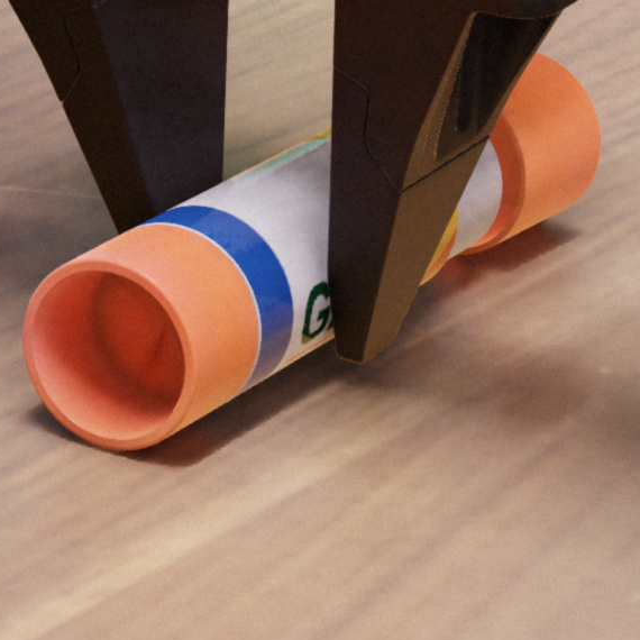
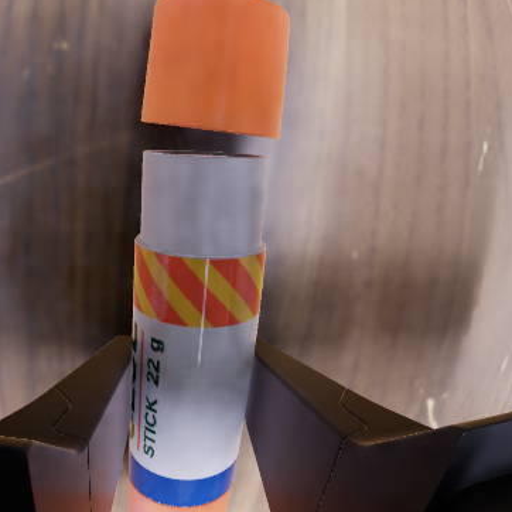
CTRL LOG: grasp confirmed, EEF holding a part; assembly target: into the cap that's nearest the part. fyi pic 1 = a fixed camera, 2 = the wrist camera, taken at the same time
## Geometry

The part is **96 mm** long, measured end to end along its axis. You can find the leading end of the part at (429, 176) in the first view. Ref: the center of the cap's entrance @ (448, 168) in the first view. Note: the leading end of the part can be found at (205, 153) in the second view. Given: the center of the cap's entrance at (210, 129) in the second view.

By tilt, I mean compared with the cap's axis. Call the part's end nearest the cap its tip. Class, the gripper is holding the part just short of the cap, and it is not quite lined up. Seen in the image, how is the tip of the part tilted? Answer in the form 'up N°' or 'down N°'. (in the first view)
up 2°
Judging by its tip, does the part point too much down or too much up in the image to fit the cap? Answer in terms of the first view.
up
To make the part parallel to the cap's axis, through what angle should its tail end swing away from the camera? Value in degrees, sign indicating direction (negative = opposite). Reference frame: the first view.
4
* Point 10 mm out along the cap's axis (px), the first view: (414, 183)
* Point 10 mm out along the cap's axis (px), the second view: (203, 179)
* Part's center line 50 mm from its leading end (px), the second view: (190, 378)
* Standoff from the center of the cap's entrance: 4.8 mm
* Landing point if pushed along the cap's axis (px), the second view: (208, 129)
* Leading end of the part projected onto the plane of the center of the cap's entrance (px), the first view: (446, 168)
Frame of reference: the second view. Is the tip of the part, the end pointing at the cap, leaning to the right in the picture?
No
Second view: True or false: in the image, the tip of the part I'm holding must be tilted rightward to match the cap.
True
